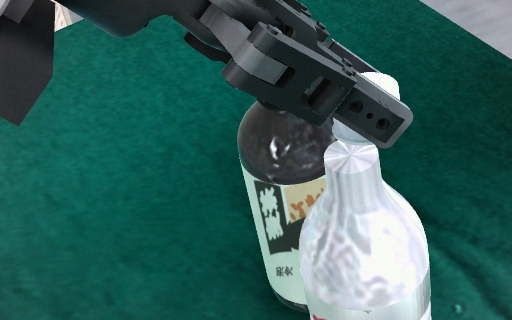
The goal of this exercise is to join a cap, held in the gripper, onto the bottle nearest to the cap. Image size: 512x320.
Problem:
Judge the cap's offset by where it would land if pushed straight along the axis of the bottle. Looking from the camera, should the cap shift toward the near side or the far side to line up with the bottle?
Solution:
Near side
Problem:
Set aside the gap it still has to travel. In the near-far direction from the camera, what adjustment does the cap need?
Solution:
Move it nearer the camera.
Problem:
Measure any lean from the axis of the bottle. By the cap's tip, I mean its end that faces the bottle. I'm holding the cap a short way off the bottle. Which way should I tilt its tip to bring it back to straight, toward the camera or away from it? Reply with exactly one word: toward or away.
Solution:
away
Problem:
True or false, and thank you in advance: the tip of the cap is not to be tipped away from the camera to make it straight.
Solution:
False
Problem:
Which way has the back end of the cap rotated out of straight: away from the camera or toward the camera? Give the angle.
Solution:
Away from the camera, 12°
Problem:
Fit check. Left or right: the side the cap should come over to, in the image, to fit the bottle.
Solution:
Left
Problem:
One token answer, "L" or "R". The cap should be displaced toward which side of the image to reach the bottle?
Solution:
L
